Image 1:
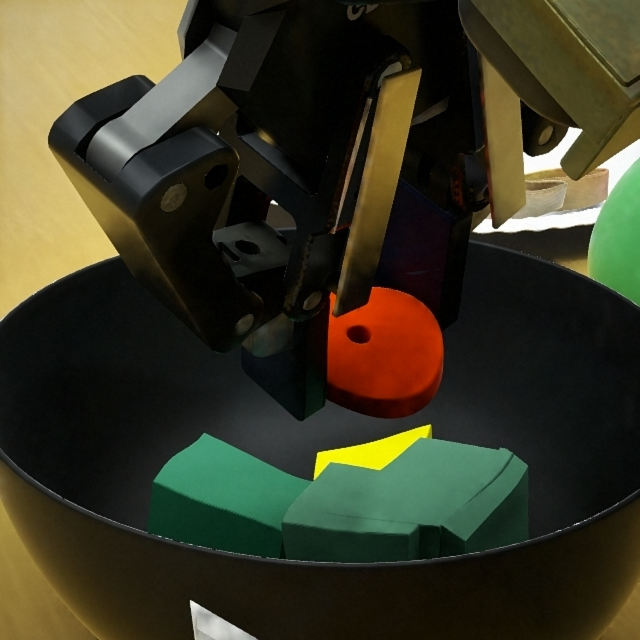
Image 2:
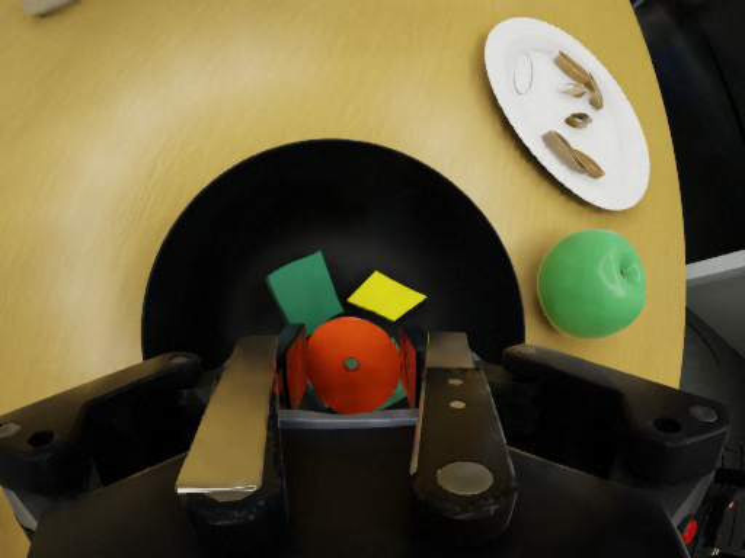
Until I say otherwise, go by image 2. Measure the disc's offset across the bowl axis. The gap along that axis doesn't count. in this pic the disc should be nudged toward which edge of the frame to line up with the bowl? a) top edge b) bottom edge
a
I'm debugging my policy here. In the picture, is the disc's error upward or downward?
Downward
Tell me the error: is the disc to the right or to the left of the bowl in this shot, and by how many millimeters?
To the left, 1.4 millimeters
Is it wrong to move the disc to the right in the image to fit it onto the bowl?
No
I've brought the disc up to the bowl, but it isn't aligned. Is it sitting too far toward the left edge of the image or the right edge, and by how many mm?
The left edge, 1.4 mm
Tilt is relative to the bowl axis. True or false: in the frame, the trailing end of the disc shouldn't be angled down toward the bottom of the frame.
True
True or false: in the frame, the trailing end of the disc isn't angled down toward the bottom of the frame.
False
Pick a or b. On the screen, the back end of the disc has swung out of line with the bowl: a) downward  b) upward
a
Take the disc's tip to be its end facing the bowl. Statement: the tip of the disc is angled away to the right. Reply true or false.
true
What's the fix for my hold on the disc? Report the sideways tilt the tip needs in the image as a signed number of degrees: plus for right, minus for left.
-14°
